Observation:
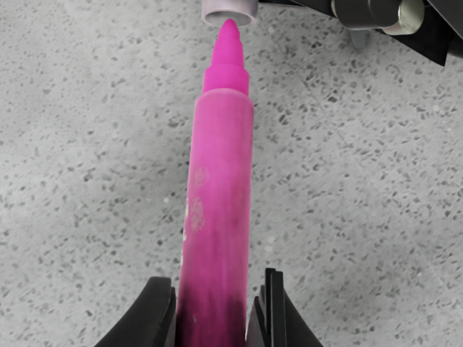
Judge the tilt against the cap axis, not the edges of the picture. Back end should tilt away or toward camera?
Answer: away
